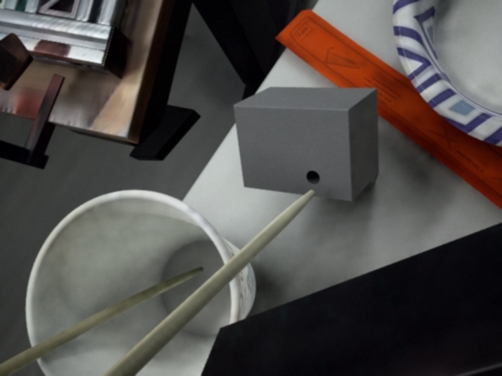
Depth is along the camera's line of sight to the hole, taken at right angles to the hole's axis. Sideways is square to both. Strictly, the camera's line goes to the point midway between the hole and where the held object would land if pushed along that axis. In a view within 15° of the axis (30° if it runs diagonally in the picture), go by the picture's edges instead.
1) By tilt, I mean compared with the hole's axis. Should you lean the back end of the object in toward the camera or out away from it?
away
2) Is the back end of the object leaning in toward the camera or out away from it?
toward
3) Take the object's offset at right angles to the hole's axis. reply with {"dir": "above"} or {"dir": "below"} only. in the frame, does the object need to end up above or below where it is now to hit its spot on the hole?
{"dir": "above"}
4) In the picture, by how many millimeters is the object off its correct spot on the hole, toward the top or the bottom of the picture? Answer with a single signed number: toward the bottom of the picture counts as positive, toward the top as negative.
+5 mm
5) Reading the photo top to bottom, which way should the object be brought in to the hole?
Toward the top
